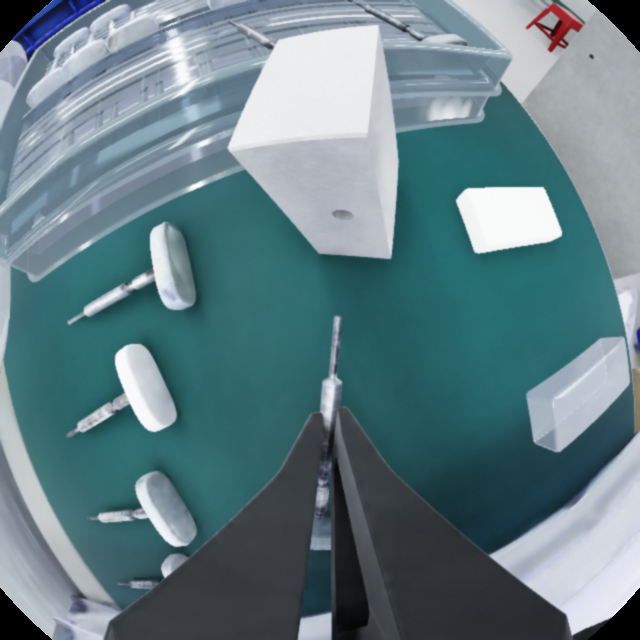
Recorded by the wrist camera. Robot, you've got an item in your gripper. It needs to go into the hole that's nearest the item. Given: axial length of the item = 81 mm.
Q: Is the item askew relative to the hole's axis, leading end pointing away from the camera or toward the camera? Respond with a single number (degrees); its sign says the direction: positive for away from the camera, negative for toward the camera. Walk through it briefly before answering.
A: Leading end at (338, 315)
50 mm back along its center line: (323, 470)
If it were straight, that would be at (310, 483)
The difference has a component of 12.5 px away from the camera
At about 1.35 px/mm, that's 12.5 / 1.35 = 9.3 mm
Its tail end leans asin(9.3 / 50) = 11° that way, so its leading end points toward the camera
=> -11

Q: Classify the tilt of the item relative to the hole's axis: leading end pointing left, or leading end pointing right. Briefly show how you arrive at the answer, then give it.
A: Leading end at (338, 315)
50 mm back along its center line: (323, 470)
If it were straight, that would be at (310, 483)
The difference has a component of 11.4 px right
At about 3.24 px/mm, that's 11.4 / 3.24 = 3.5 mm
Its tail end leans asin(3.5 / 50) = 4° that way, so its leading end points left
=> left

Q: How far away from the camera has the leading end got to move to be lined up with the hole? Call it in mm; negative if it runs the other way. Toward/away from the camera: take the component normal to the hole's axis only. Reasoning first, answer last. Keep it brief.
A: Leading end at (338, 315), hole at (342, 215)
Gap along the axis ≈ 28.6 mm
Pushed straight in, it lands at (351, 221)
Its miss has a component of 5.4 px away from the camera
Scale that way ≈ 1.47 px/mm
Offset = 5.4 / 1.47 = 3.7 mm
=> -3.7

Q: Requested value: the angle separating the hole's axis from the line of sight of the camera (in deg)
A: 63 degrees

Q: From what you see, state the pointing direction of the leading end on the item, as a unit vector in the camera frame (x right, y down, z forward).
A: [0.08, -0.99, -0.09]

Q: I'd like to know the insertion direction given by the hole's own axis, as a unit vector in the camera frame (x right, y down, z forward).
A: [0.16, -0.98, 0.09]
